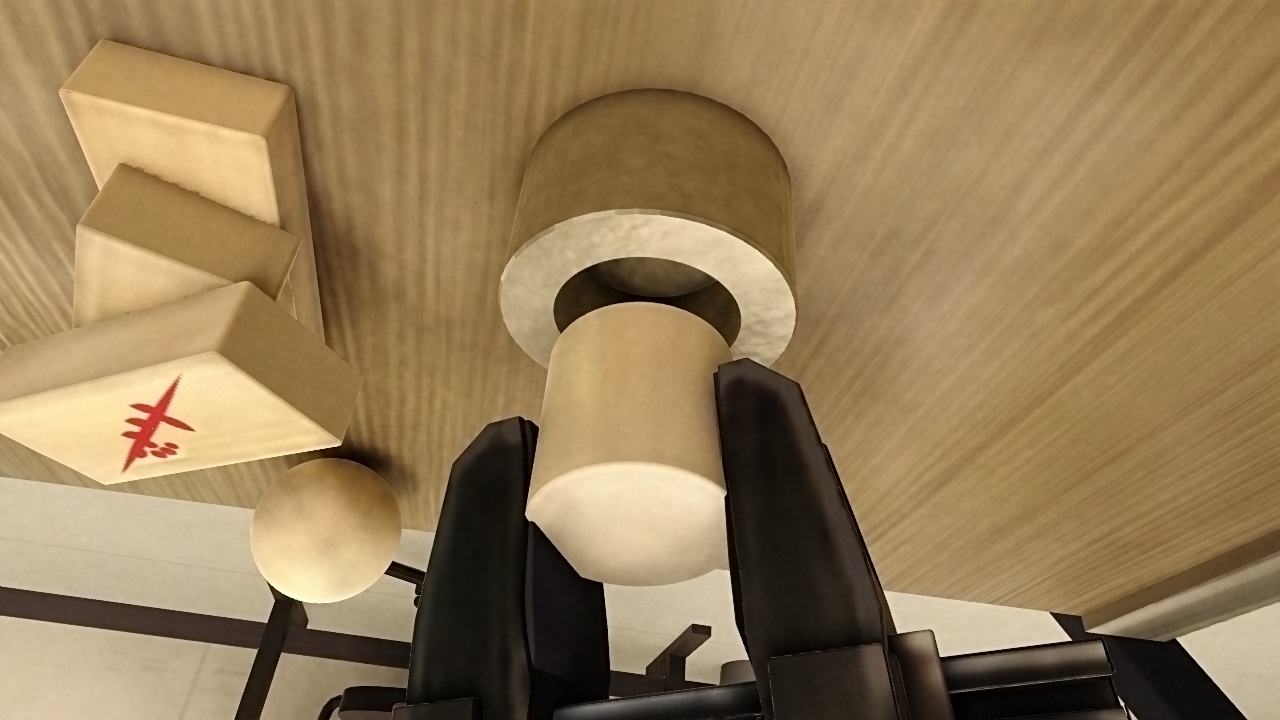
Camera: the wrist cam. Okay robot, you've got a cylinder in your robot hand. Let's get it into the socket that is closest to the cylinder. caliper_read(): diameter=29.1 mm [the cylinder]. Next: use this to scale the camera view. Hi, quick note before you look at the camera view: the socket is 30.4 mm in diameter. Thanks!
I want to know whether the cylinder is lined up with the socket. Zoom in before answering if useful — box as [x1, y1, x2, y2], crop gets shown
[420, 140, 910, 630]
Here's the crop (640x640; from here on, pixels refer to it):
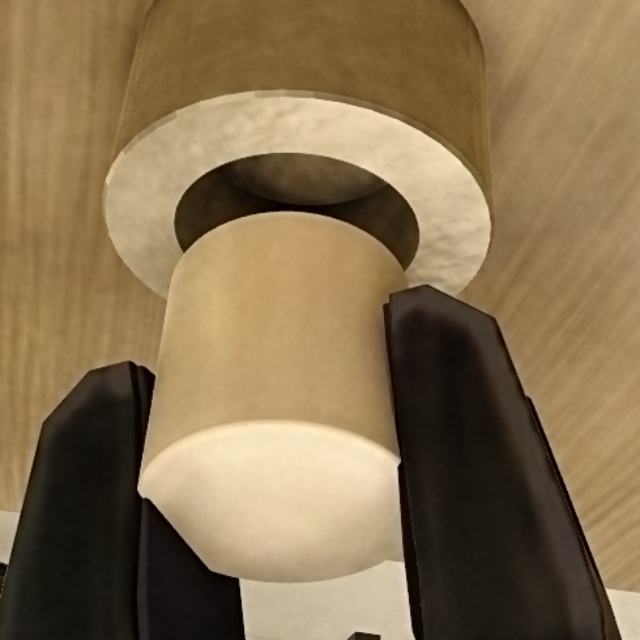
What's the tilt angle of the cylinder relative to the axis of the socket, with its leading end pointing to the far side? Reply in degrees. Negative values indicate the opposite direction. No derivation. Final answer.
10
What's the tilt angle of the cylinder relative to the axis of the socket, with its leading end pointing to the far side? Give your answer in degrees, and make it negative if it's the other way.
10
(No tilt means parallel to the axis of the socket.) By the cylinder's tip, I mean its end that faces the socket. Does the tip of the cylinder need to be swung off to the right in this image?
Yes.
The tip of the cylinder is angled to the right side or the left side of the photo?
It is angled to the left side.
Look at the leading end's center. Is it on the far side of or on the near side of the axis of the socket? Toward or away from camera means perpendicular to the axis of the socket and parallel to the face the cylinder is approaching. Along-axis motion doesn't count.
Far side
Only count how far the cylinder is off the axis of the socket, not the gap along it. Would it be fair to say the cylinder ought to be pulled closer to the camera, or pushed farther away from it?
pulled
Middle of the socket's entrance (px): [296, 236]
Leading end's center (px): [289, 301]
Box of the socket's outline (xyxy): [174, 152, 419, 305]
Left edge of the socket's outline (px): [174, 226]
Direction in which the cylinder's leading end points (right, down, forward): [0.03, -0.71, 0.71]
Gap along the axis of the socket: 8.3 mm
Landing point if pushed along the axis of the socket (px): [294, 247]
